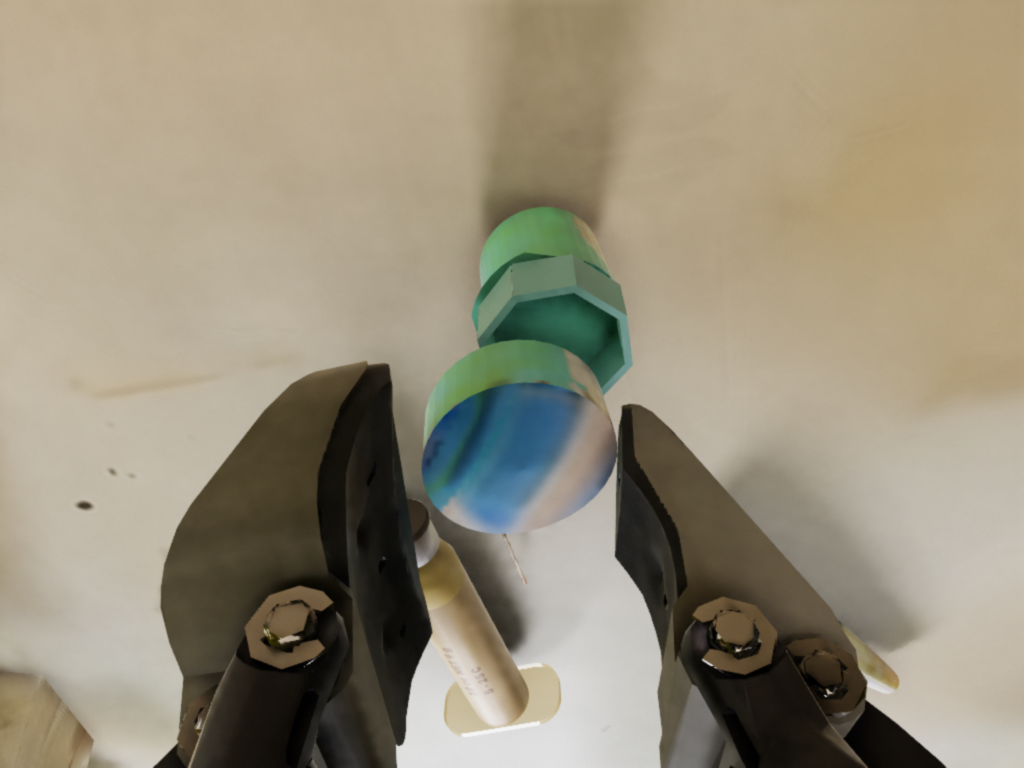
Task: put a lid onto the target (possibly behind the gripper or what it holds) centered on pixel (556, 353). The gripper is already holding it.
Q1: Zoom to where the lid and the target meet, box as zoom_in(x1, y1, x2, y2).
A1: zoom_in(340, 200, 720, 580)
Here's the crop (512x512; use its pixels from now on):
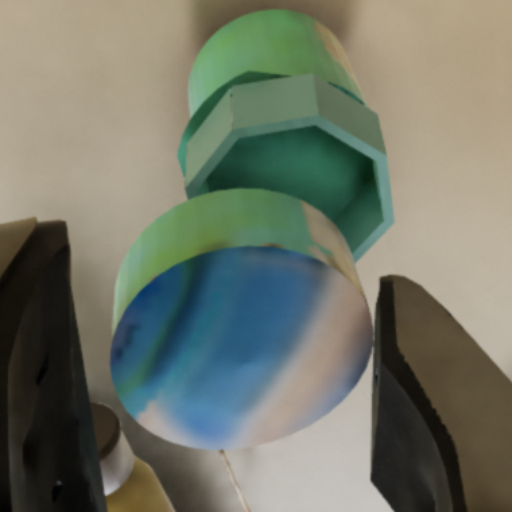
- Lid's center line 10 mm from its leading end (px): (235, 342)
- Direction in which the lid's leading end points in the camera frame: [-0.02, -0.56, 0.83]
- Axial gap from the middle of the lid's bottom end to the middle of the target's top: 8.7 mm
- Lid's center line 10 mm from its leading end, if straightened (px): (235, 348)
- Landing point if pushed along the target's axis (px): (232, 250)
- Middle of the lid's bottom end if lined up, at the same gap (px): (295, 249)

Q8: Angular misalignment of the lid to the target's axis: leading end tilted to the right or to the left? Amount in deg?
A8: Left, 1°

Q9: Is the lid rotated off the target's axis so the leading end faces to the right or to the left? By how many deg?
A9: Left, 1°

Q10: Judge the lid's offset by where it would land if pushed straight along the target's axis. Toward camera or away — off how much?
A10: 6.7 mm away from the camera.

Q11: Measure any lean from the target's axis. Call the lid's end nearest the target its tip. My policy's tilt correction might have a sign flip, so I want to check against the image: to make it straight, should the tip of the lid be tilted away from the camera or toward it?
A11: The tip should be tilted toward the camera.

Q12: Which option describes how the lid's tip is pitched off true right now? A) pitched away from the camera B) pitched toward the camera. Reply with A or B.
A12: A

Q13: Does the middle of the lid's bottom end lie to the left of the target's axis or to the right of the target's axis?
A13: Left

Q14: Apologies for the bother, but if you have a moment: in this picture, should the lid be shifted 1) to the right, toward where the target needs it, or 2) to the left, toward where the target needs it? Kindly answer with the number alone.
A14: 1
